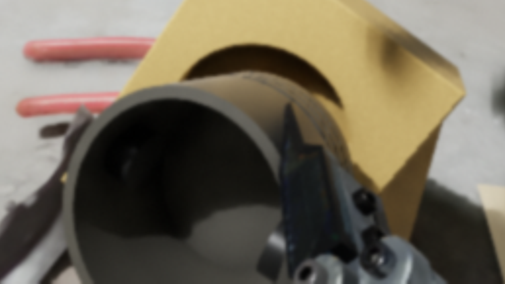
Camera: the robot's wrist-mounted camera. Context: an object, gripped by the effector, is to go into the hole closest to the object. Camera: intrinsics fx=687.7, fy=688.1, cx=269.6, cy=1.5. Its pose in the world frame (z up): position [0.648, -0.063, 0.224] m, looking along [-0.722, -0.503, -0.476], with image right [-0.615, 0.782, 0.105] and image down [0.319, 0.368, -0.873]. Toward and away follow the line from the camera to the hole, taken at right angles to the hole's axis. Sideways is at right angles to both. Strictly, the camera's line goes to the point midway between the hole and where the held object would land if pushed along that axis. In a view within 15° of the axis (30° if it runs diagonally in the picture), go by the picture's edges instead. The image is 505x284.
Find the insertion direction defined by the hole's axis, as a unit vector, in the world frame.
[-0.86, -0.42, -0.27]
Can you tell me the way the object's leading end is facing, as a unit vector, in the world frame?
[-0.88, -0.18, -0.44]
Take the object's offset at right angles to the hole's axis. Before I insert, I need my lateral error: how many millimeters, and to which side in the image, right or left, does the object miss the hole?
5.0 mm, right
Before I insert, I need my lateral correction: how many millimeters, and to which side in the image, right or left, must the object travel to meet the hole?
5.0 mm, left
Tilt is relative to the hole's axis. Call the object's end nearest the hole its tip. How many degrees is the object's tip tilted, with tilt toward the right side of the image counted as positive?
15°
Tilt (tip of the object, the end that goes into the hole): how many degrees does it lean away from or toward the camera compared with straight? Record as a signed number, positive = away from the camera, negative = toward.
7°
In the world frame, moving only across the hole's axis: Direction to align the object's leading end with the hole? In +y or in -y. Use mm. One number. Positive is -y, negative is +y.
4.5
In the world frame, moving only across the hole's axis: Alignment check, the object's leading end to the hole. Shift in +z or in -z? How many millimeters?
+z, 1.0 mm
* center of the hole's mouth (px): (255,134)
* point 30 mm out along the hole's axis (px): (236,173)
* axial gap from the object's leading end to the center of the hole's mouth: 25.9 mm
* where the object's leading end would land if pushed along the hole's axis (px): (269,140)
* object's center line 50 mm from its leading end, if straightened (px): (211,271)
